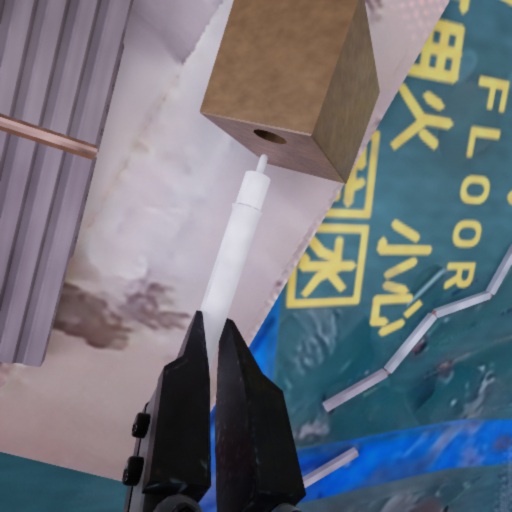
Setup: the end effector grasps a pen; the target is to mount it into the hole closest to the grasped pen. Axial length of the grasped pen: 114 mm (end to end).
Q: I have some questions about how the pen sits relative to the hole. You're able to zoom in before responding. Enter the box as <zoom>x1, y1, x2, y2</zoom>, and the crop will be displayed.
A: <zoom>150, 60, 340, 250</zoom>
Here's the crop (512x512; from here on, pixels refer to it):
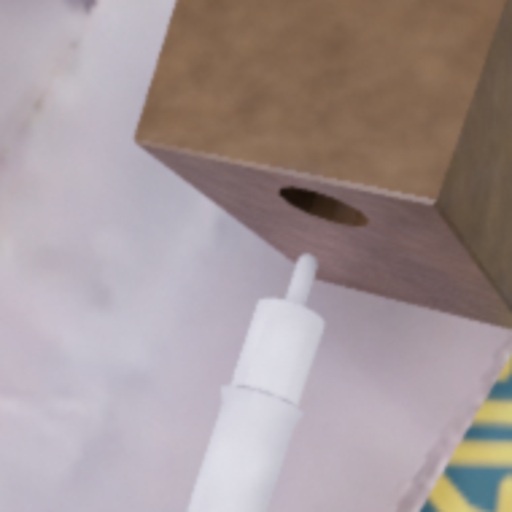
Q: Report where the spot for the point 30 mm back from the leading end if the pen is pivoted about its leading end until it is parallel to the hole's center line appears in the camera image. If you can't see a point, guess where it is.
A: x=240, y=464
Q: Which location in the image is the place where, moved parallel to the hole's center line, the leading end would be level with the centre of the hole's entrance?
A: x=323, y=216
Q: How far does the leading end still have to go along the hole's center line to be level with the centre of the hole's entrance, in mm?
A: 5.3 mm
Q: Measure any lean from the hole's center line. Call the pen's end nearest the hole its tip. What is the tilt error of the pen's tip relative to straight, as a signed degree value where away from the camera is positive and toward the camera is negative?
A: +9.1°
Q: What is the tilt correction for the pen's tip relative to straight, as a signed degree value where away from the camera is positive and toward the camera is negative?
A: -9.1°
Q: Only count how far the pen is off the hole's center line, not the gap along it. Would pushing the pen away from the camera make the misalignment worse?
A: Yes
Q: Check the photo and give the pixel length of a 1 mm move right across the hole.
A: 7.7
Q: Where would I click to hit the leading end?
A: x=310, y=255
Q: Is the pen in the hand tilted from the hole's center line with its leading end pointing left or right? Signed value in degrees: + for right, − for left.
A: -0.4
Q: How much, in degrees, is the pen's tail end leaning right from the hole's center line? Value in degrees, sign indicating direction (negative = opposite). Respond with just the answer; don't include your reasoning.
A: 0.4
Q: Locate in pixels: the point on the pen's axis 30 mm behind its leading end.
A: x=242, y=463
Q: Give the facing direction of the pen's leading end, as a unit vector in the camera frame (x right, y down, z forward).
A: [0.31, -0.95, 0.05]
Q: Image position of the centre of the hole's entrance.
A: x=323, y=207
